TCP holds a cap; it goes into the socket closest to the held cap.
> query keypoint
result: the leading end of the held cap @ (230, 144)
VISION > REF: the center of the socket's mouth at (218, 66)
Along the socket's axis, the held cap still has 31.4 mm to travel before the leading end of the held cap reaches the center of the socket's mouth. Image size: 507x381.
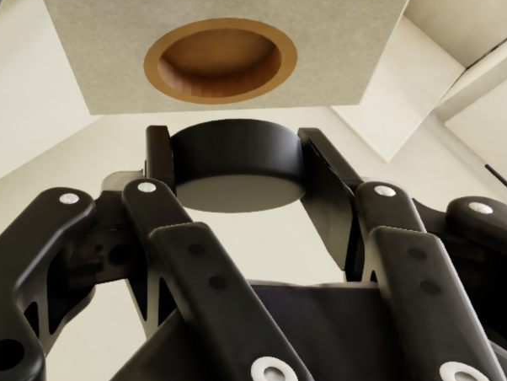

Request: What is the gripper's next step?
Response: Tilt the cap's rear end 3.7° closer to the camera, pivoting on its leading end. Shift the cap 2 mm left. Then slide it straight in.
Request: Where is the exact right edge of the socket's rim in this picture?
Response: (281, 61)
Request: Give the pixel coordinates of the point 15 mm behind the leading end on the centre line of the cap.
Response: (234, 189)
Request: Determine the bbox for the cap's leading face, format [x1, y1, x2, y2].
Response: [164, 116, 299, 167]
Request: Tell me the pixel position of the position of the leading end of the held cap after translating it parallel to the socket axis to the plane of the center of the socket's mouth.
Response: (223, 65)
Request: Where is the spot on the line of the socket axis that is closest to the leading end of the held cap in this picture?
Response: (224, 145)
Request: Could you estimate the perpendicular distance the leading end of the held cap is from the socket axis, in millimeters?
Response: 2 mm
